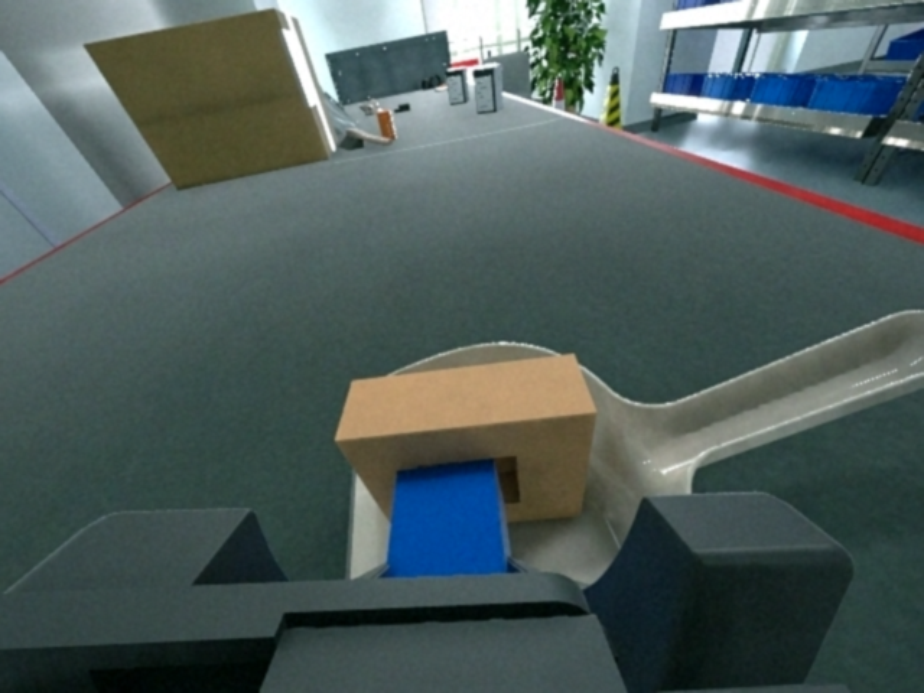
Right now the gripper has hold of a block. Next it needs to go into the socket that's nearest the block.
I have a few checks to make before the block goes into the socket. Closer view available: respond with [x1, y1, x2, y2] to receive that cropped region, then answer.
[310, 380, 550, 620]
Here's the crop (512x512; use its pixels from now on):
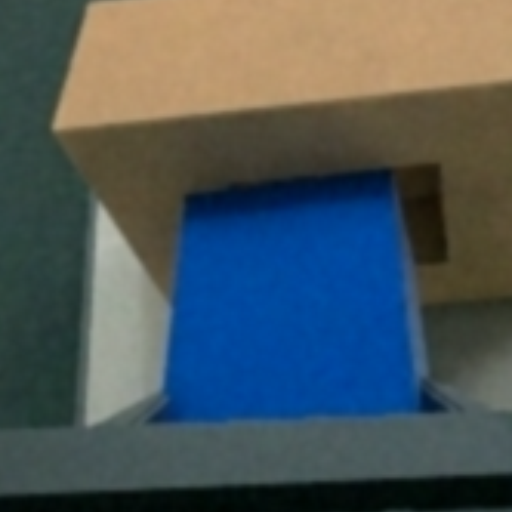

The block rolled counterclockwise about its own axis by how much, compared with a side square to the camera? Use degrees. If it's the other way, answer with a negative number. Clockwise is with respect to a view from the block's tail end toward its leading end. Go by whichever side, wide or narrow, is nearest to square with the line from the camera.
+11

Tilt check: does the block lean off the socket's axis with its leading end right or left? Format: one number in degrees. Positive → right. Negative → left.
-1

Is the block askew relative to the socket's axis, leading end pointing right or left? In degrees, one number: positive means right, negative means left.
-1

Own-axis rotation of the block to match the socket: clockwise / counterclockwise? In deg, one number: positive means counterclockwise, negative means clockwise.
-2

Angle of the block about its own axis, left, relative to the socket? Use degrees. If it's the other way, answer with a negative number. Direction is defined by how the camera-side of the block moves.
+2

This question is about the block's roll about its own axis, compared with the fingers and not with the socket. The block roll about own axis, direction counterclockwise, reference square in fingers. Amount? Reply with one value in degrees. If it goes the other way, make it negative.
+12
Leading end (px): (307, 231)
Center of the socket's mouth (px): (345, 226)
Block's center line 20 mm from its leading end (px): (308, 323)
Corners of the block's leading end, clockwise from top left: (183, 194), (390, 166), (414, 264), (238, 285)
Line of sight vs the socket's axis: 63°
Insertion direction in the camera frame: [-0.02, -0.65, 0.76]
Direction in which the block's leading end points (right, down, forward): [-0.03, -0.65, 0.76]

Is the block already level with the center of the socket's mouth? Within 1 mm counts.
Yes
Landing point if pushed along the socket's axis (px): (307, 228)
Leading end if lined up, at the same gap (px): (345, 229)
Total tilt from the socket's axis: 1°
